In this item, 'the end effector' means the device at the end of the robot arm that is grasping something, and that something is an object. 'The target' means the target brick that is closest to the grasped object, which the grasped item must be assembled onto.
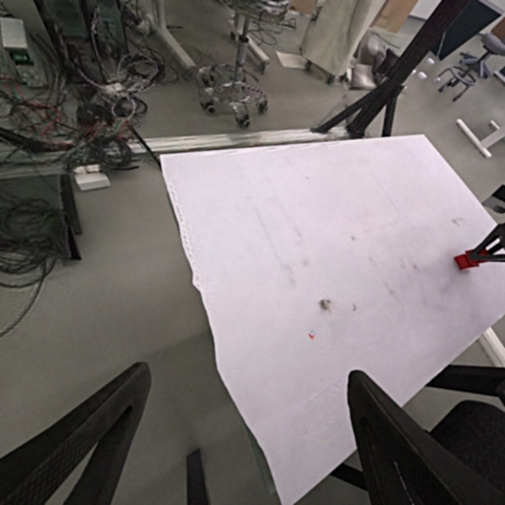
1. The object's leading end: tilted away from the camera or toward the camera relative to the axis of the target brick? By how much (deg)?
Away, 2°
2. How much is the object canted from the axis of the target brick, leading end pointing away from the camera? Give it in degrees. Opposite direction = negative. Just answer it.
2
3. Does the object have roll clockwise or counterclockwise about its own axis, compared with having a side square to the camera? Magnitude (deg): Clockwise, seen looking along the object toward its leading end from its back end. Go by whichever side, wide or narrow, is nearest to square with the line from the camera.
Hard to tell from this view: somewhere between 19° clockwise and 9° counterclockwise. A closer look or another angle would help.
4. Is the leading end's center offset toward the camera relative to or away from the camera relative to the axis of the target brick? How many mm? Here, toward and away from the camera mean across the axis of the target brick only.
Hard to tell from this view: probably between 12.0 mm toward and 3.0 mm away. A closer look or another angle would help.
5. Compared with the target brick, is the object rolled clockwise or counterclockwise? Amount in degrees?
Hard to tell from this view: probably between 2° clockwise and 26° counterclockwise. A closer look or another angle would help.
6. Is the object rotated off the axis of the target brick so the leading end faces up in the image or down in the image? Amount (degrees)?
Up, 6°
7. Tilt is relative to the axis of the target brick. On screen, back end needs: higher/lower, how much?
Higher, 6°
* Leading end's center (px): [472, 257]
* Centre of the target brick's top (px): [472, 259]
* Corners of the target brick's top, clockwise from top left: [464, 254], [472, 253], [480, 265], [471, 266]
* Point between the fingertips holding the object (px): [475, 257]
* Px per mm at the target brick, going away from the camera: 0.3
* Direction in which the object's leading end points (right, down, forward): [-0.27, 0.29, 0.92]
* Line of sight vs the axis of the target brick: 64°
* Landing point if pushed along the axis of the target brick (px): [469, 258]
